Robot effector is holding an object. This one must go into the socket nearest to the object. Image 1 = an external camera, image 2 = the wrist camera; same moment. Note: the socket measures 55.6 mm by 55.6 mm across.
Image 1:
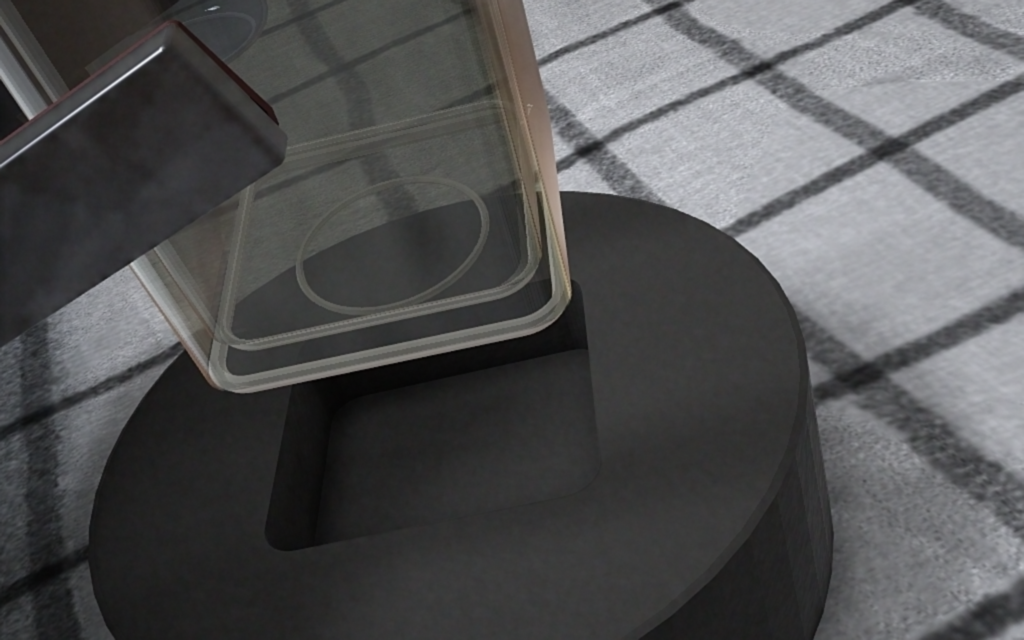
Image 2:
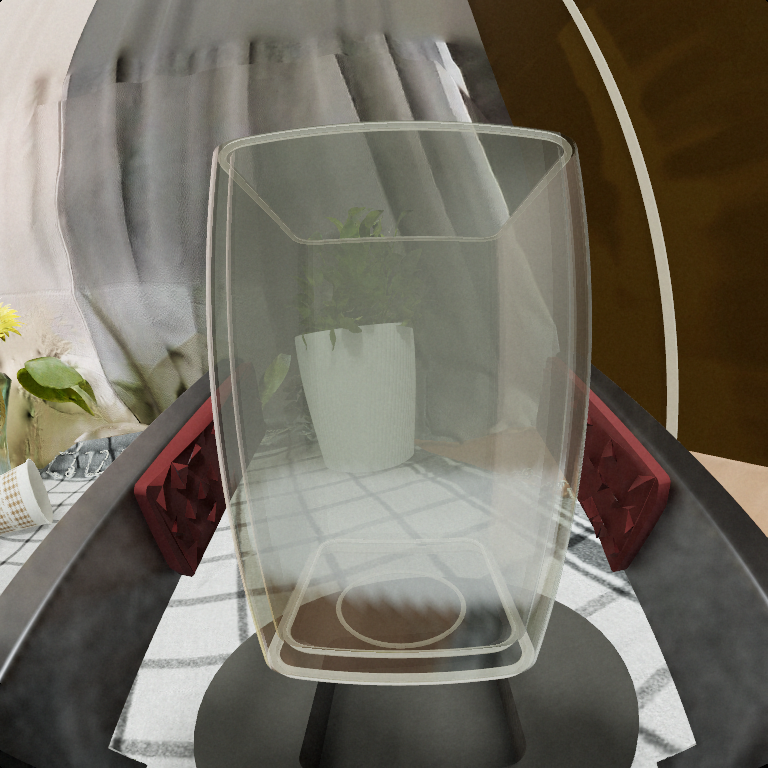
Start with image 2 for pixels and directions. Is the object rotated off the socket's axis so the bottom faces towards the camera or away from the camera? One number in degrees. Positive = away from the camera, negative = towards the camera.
-1

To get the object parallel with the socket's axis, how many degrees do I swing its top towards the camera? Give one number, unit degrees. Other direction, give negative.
+1

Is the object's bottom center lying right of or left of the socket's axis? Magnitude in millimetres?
0.7 mm right

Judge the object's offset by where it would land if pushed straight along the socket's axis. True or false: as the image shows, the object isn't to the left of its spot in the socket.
True

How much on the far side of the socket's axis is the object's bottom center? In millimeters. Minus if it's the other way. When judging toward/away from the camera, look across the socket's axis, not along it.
+4.0

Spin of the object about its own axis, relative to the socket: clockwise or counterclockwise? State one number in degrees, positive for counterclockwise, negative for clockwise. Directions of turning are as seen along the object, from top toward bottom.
0
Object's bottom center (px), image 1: (392, 244)
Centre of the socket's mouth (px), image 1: (433, 402)
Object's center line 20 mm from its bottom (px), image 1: (350, 142)
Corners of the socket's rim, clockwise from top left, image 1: (301, 335), (580, 271), (603, 488), (259, 557)
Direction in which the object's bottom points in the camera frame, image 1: [0.24, 0.69, 0.68]
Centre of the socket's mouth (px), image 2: (410, 696)
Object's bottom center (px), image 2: (401, 605)
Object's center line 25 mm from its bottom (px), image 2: (401, 516)
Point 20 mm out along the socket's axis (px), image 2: (404, 653)
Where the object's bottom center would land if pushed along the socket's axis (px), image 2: (412, 685)
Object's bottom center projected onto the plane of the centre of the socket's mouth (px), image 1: (455, 398)

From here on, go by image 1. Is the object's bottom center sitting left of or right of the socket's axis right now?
Right
